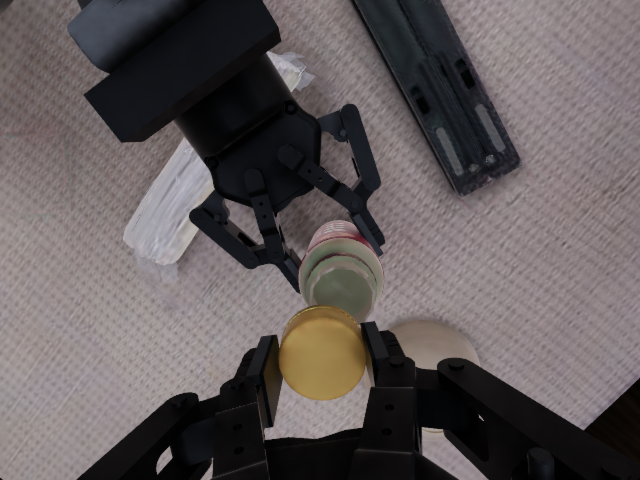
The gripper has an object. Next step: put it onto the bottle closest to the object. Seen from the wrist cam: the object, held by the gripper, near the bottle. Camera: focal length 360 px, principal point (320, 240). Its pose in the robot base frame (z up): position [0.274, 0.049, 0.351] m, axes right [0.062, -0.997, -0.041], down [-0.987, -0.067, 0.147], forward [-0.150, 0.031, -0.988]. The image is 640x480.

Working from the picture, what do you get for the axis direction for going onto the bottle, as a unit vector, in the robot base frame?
[0.00, 0.00, -1.00]
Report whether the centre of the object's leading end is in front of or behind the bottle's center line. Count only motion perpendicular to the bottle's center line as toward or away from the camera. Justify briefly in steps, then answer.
Leading end at (322, 343), bottle at (342, 298)
Gap along the axis ≈ 11.3 mm
Pushed straight on, it lands at (323, 334)
Its miss has a component of 36.0 px away from the viewer
Scale that way ≈ 1.86 px/mm
Offset = 36.0 / 1.86 = 19.4 mm
So: behind
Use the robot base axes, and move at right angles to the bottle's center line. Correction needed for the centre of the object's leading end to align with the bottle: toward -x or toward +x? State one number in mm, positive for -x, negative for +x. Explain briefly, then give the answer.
Move to the right ≈ 9.5 mm, along [0.05, -1.00, 0.00]
Move away from the viewer ≈ -19.3 mm, along [-1.00, -0.05, 0.00]
x: 9.5 × 0.05 + -19.3 × -1.0 = 19.8 mm
So: -19.8
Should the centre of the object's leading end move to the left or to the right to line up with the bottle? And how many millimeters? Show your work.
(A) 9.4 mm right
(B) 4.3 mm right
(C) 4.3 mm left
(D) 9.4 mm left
Leading end at (322, 343), bottle at (342, 298)
Gap along the axis ≈ 11.3 mm
Pushed straight on, it lands at (323, 334)
Its miss has a component of 18.4 px to the left
Scale that way ≈ 1.95 px/mm
Offset = 18.4 / 1.95 = 9.4 mm
So: A
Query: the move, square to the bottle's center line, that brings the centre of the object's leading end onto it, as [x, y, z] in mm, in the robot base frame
[19.8, -8.5, 0.0]
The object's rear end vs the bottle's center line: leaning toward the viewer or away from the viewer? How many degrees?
1 degree toward
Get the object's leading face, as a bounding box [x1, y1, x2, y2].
[281, 304, 363, 382]
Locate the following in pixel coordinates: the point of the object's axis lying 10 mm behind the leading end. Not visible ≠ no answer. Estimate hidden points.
(322, 352)
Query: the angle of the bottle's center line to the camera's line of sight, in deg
18
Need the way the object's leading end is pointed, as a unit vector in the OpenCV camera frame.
[0.01, -0.14, 0.99]
